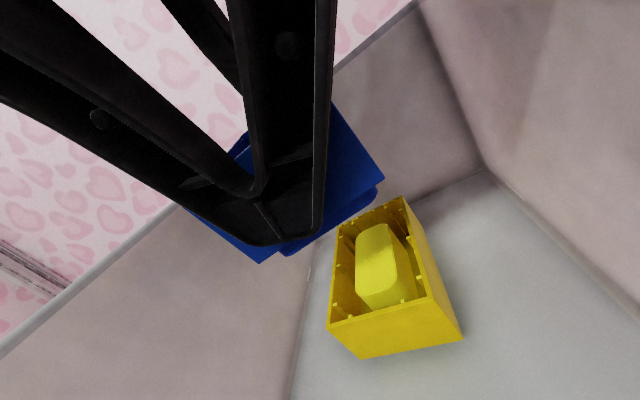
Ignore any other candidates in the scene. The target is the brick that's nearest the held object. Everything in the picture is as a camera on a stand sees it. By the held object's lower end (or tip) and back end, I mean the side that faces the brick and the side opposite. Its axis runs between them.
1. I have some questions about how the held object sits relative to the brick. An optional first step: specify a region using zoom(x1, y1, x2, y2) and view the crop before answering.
zoom(230, 70, 530, 370)
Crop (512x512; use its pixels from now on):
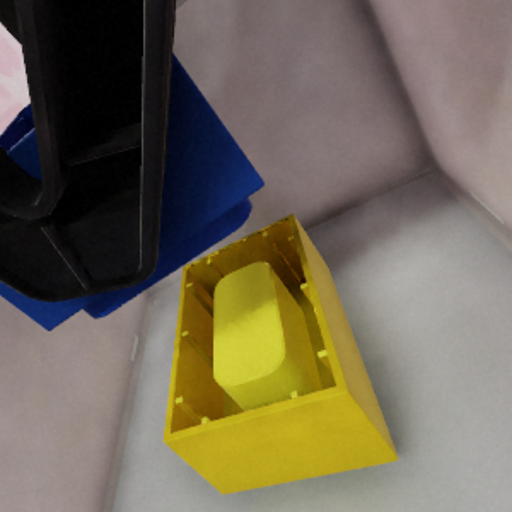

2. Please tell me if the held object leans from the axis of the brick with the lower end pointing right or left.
right

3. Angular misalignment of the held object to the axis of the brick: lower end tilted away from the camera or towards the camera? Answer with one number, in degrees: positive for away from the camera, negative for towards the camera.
4

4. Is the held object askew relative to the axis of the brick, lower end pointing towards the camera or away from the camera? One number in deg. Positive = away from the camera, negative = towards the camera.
4

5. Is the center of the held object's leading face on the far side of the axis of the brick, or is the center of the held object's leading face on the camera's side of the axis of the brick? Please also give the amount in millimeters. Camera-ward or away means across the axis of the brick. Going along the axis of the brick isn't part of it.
2 mm to the camera's side

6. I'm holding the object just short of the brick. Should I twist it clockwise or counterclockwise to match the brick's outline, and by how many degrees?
Clockwise, 10 degrees.

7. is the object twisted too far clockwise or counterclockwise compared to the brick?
counterclockwise

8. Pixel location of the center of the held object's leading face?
(157,199)

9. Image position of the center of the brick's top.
(238,308)

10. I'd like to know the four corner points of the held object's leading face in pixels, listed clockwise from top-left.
(103,190), (200,116), (260,217), (90,328)

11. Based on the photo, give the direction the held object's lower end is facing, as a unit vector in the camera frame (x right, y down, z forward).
[0.62, 0.66, 0.43]

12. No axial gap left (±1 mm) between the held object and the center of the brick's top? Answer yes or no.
no

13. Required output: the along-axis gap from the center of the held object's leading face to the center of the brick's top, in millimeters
30

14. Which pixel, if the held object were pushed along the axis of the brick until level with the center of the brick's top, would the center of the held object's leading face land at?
(246,311)
